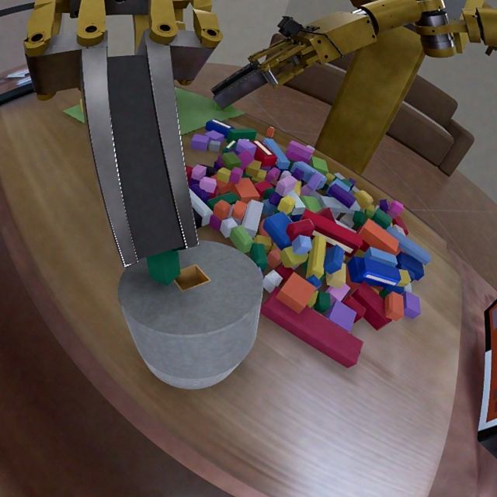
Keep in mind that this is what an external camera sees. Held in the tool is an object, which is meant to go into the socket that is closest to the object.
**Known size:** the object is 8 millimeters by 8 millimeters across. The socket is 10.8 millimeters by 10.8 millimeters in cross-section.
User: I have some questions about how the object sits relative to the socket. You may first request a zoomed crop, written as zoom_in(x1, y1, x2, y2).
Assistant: zoom_in(90, 200, 240, 350)
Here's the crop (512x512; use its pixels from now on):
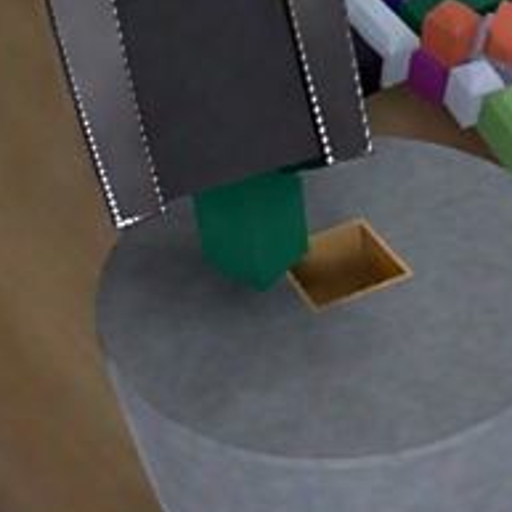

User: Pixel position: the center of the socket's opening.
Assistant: (339, 262)

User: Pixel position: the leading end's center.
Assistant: (258, 258)

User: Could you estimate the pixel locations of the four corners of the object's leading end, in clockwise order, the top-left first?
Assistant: (206, 266), (253, 227), (310, 250), (263, 293)

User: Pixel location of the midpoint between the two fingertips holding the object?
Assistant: (216, 160)

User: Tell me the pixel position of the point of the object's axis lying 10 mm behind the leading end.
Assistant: (245, 179)

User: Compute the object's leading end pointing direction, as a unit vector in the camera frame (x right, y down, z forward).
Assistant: [-0.06, 0.84, 0.54]

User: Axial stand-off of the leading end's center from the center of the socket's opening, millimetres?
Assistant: 2.3 mm

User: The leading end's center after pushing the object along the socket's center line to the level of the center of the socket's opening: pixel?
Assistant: (260, 275)

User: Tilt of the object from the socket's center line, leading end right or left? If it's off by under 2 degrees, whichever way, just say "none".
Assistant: none

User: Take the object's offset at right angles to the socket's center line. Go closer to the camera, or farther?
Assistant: Farther.

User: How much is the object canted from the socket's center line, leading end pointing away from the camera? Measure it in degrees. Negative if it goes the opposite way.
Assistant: 0

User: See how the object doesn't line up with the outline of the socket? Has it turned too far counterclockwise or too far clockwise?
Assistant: counterclockwise

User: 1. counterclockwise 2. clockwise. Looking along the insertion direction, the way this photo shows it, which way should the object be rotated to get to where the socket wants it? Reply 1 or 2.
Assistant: 2

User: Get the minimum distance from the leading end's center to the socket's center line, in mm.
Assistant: 8.7 mm
